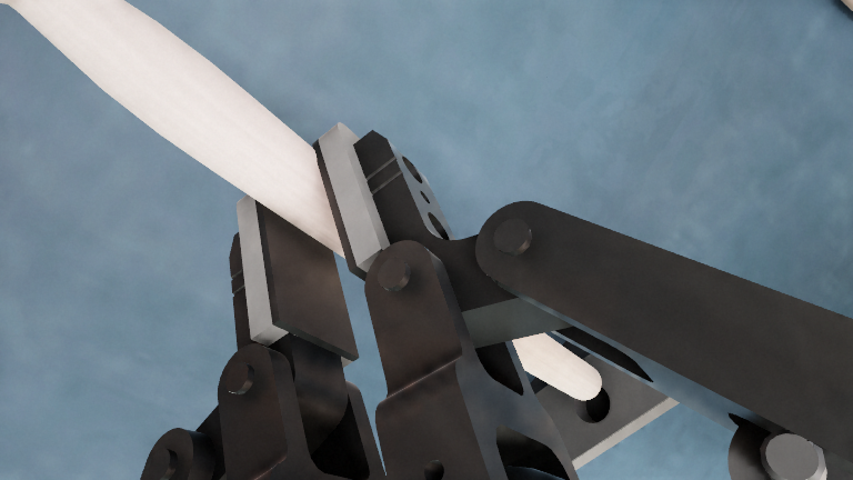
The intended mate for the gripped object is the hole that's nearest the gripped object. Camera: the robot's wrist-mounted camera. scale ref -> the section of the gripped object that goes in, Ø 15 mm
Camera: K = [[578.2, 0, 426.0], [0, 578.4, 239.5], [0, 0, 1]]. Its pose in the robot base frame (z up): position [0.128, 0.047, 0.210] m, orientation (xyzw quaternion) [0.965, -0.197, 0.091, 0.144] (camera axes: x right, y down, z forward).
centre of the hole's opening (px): [591, 403]
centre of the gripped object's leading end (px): [586, 383]
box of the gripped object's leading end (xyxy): [570, 367, 602, 400]
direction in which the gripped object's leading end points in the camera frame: [0.54, 0.42, 0.73]
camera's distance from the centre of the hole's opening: 25.8 cm
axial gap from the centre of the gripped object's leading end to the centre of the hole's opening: 2.5 mm
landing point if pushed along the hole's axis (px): [588, 384]

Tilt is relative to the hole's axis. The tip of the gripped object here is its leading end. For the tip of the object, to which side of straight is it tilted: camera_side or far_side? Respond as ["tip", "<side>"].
["tip", "far_side"]

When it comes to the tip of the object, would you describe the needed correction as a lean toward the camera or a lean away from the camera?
Toward

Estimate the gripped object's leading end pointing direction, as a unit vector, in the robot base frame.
[0.40, -0.79, -0.46]

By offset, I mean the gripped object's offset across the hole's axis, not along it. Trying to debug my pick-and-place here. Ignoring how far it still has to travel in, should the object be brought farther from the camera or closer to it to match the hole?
Closer

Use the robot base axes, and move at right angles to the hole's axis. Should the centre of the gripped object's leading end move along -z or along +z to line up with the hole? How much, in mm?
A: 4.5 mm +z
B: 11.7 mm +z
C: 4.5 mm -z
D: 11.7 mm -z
A

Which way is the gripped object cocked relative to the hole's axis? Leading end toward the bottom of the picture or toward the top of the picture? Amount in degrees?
down, 9 degrees

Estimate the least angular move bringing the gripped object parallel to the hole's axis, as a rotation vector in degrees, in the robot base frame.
[3, -4, 10]
